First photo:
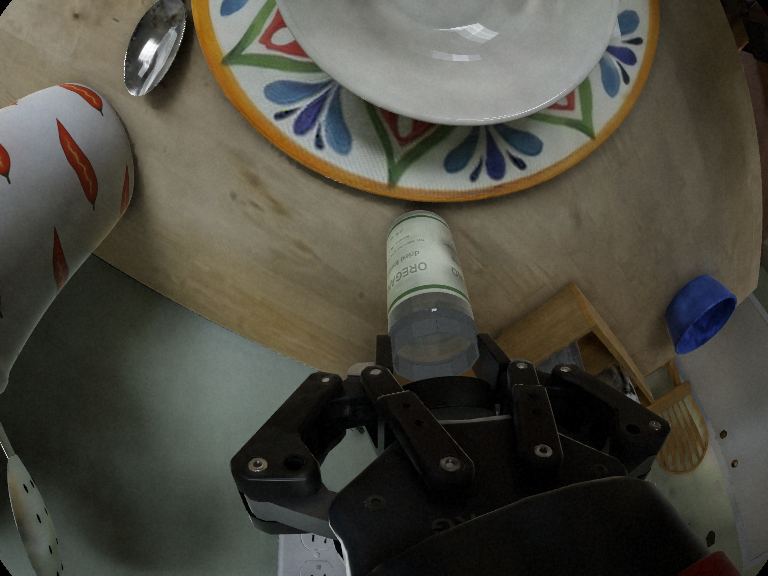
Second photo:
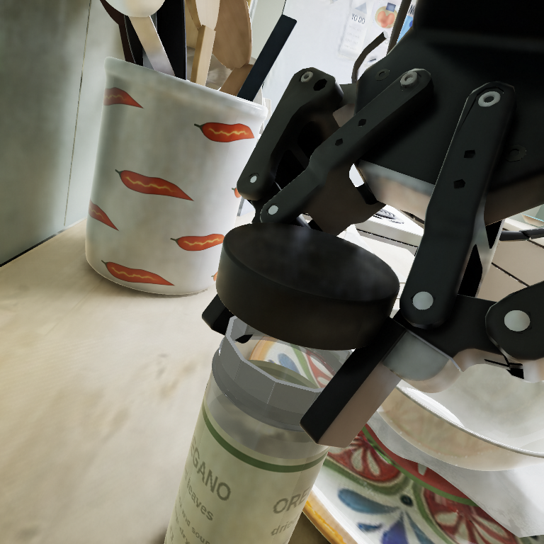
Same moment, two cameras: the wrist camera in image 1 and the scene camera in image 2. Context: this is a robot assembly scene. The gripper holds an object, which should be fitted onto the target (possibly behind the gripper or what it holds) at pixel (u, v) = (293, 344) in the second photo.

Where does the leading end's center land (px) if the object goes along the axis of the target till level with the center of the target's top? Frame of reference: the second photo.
[282, 349]

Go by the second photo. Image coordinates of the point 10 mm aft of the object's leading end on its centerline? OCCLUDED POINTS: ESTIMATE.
[309, 267]

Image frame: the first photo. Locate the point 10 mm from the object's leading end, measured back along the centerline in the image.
[442, 418]

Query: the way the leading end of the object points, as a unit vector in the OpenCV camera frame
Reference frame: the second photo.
[-0.22, 0.88, 0.42]

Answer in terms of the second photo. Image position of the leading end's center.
[300, 297]

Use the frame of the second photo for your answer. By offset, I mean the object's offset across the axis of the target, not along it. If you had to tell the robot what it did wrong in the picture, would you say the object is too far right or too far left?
I'd say it's too far left.

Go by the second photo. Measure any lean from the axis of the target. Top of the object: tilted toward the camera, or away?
Toward

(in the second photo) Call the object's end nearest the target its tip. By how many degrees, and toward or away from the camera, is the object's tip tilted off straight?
4 degrees, away from the camera.

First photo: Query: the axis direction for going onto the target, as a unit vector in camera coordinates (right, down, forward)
[-0.01, -0.68, 0.73]

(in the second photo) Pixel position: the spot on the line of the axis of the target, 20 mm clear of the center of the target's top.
[313, 289]

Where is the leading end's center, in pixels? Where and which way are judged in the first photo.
[440, 398]

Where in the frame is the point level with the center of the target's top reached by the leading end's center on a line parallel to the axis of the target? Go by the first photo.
[436, 366]

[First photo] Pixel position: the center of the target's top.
[435, 360]

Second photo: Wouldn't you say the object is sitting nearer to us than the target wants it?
Yes

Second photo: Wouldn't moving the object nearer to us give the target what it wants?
No

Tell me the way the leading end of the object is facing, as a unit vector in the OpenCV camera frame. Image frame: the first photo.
[-0.02, -0.75, 0.66]

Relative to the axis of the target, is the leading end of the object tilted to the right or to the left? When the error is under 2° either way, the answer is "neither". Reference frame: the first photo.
neither
